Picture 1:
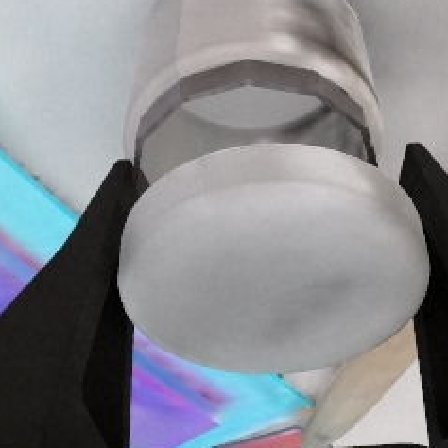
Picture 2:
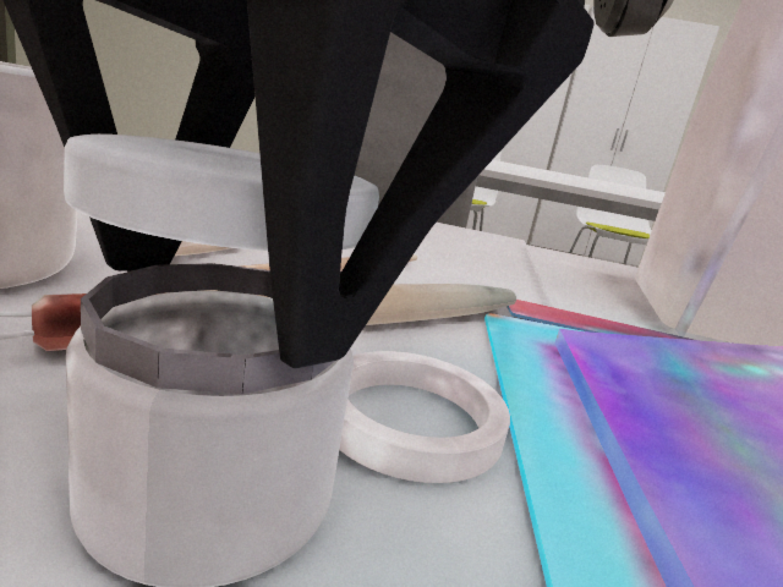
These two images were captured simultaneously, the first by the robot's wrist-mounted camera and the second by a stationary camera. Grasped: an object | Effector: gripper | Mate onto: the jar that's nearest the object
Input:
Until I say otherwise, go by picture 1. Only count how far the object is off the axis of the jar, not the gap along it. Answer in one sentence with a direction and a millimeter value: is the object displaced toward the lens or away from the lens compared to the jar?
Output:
It is displaced 2.3 mm away from the lens.

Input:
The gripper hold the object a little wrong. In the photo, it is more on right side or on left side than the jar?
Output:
Right side

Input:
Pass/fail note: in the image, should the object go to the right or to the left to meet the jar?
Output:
To the left

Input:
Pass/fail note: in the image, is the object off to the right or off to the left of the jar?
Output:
Off to the right
